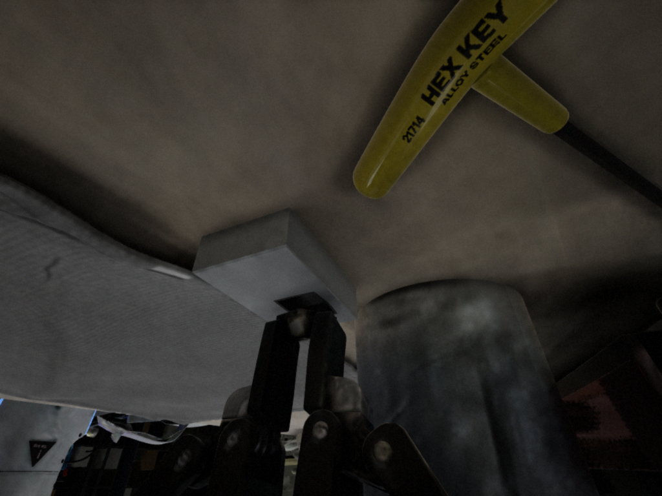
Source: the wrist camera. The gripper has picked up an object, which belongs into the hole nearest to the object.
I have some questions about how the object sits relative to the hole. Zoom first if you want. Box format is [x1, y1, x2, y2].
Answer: [260, 270, 380, 390]
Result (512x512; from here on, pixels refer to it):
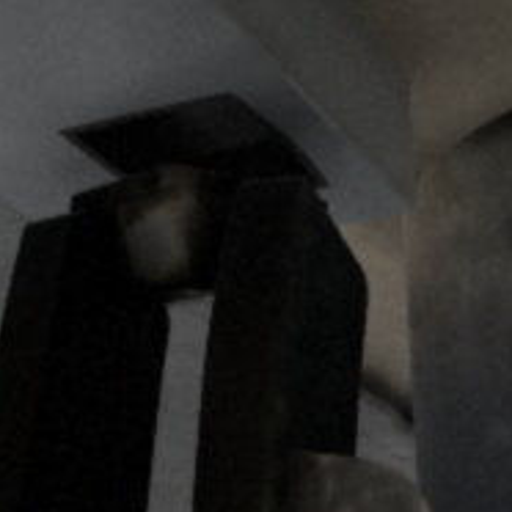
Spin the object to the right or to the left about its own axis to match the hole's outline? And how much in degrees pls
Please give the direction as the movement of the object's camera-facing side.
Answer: 22 deg right
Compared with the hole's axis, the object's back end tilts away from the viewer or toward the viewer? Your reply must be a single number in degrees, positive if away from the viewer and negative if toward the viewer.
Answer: 9
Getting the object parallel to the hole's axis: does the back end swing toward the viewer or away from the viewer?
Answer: Toward
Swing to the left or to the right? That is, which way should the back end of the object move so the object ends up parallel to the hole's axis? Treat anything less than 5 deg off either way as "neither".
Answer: neither
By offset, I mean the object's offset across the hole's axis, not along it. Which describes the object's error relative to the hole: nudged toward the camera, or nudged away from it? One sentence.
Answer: It's nudged toward the camera.
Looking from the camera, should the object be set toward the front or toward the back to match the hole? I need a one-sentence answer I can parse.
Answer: It should be set toward the back.
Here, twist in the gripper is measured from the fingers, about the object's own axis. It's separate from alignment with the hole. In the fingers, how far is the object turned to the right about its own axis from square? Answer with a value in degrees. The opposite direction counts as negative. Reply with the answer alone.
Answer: -27
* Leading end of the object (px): (203, 197)
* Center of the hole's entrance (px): (203, 159)
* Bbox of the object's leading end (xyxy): [68, 159, 335, 229]
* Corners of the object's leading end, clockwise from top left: (68, 194), (176, 159), (335, 200), (225, 229)
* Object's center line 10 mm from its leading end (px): (199, 297)
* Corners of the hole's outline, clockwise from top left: (71, 133), (234, 97), (325, 183), (175, 212)
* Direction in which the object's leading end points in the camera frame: [0.01, -0.89, 0.45]
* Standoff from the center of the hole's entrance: 5.9 mm
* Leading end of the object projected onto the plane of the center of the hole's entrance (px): (205, 145)
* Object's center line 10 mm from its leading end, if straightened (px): (199, 292)
